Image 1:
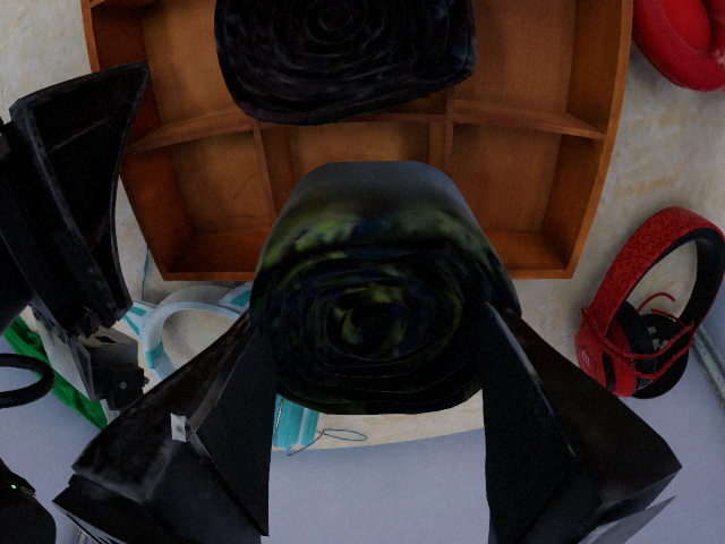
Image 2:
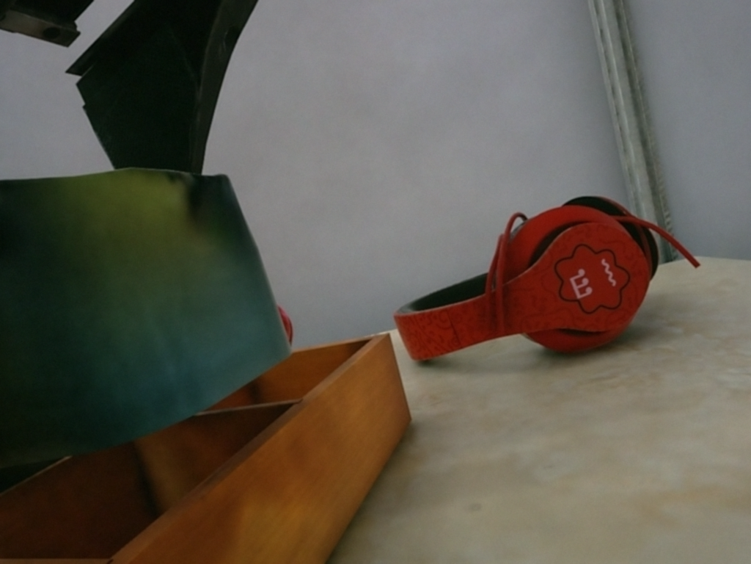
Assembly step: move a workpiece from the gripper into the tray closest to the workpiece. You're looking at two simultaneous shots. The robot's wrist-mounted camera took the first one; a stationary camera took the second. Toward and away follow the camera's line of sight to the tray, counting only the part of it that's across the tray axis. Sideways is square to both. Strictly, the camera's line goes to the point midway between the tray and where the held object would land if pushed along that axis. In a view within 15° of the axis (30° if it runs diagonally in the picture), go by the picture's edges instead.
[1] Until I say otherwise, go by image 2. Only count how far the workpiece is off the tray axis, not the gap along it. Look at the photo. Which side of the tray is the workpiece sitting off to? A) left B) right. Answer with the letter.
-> B
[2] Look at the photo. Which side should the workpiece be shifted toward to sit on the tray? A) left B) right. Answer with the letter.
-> A
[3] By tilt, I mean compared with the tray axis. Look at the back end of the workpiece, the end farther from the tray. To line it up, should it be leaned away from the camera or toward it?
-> Toward it
